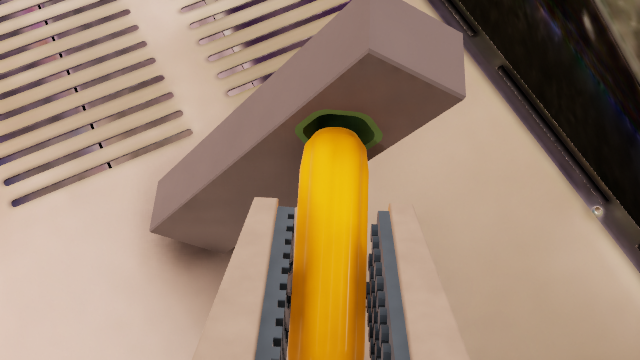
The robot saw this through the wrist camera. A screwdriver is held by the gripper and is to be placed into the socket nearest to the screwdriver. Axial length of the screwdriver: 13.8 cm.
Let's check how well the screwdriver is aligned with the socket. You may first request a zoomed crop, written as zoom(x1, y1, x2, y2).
zoom(210, 20, 540, 350)
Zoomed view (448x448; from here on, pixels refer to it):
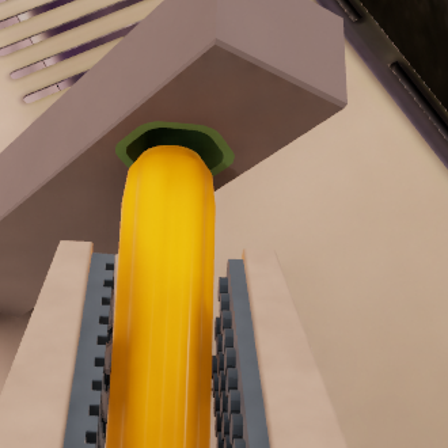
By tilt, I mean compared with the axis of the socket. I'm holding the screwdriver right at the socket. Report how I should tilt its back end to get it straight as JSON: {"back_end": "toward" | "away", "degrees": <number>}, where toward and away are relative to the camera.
{"back_end": "toward", "degrees": 4.1}
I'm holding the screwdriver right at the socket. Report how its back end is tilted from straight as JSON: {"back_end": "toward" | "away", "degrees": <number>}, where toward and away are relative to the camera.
{"back_end": "away", "degrees": 4.1}
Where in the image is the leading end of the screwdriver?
(171, 156)
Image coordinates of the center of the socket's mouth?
(174, 154)
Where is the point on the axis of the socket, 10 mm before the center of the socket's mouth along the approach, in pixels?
(171, 212)
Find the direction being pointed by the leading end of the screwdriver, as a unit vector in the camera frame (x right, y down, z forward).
[0.05, -0.91, 0.42]
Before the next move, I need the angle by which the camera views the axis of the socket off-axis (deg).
57.4°
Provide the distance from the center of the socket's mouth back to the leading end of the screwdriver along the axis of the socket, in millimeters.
0.4 mm
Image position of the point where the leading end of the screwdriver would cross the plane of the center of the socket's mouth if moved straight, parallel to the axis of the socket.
(171, 154)
